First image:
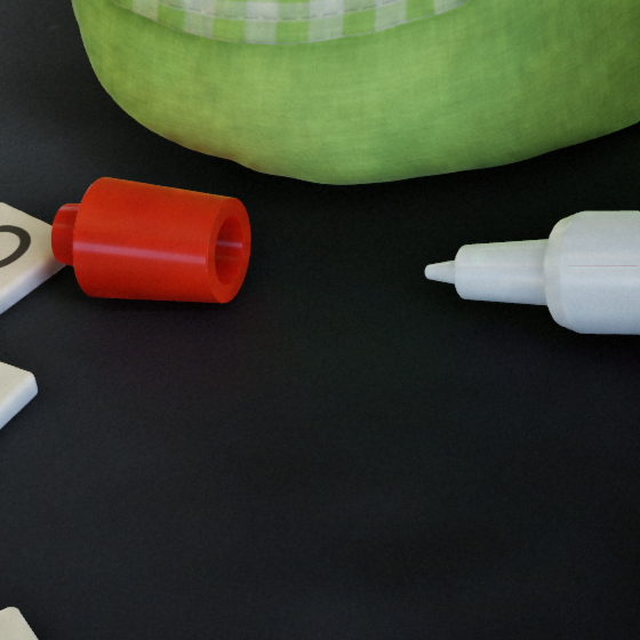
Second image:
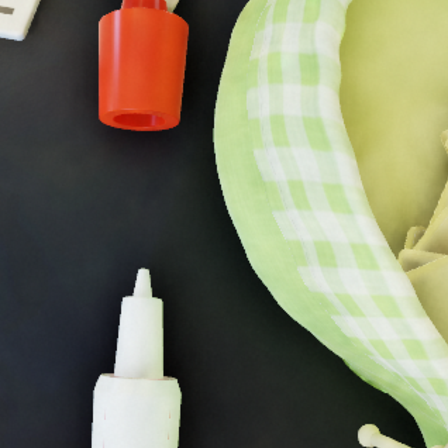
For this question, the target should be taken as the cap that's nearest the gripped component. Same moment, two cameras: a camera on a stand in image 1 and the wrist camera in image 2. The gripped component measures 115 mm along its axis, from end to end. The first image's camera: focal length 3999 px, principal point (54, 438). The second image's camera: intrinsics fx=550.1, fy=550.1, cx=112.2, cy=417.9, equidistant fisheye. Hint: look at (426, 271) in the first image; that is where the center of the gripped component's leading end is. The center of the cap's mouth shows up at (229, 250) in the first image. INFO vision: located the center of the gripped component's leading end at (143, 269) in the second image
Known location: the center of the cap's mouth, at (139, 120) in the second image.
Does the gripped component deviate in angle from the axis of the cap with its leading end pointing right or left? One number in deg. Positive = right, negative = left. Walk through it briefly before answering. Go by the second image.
Leading end at (143, 269)
30 mm back along its center line: (136, 414)
If it were straight, that would be at (135, 411)
The difference has a component of 0.6 px right
At about 4.76 px/mm, that's 0.6 / 4.76 = 0.1 mm
Its back end leans asin(0.1 / 30) = 0° that way
Final answer: 0

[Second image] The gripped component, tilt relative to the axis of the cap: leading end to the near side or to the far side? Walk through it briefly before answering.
Leading end at (143, 269)
30 mm back along its center line: (136, 414)
If it were straight, that would be at (135, 411)
The difference has a component of 4.1 px to the near side
At about 1.16 px/mm, that's 4.1 / 1.16 = 3.5 mm
Its back end leans asin(3.5 / 30) = 7° that way, so its leading end points to the far side
Final answer: far side

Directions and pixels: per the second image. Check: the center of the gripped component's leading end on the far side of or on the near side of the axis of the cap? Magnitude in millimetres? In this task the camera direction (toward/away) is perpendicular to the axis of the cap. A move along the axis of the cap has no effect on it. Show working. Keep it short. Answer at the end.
The second image: leading end at (143, 269), cap at (139, 120)
The first image: leading end at (426, 271), cap at (229, 250)
Let g be the gap along the axis, d the offset away from the second image's camera, and s the offset to the right in the second image
s ≈ 2.4 mm
In the second image it looks 30.2 mm out along the axis: 0.96 g + 0.28 d = 30.2
In the first image it looks 0.2 mm across the axis (down is positive): 0.75 d - 0.66 s = 0.2
Solving: g = 30.8 mm, d = 2.4 mm
Final answer: 2.4 mm to the far side

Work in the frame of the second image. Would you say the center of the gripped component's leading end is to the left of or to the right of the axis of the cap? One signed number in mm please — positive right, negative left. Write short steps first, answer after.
Leading end at (143, 269), cap at (139, 120)
Gap along the axis ≈ 30.8 mm
Pushed straight in, it lands at (150, 124)
Its miss has a component of 11.8 px right
Scale that way ≈ 4.93 px/mm
Offset = 11.8 / 4.93 = 2.4 mm
Final answer: 2.4
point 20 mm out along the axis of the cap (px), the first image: (351, 263)
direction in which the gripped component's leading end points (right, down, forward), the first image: [-0.86, -0.02, 0.51]
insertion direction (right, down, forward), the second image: [0.05, -0.97, -0.25]
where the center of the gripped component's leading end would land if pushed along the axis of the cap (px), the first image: (238, 252)

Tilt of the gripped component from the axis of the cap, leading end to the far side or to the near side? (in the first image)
far side

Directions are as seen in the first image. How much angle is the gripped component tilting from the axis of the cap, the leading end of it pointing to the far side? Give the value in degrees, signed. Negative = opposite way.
4

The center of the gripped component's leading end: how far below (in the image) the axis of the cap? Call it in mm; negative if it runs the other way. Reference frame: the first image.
0.2

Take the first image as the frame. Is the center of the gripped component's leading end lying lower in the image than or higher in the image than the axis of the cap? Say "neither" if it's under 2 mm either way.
neither
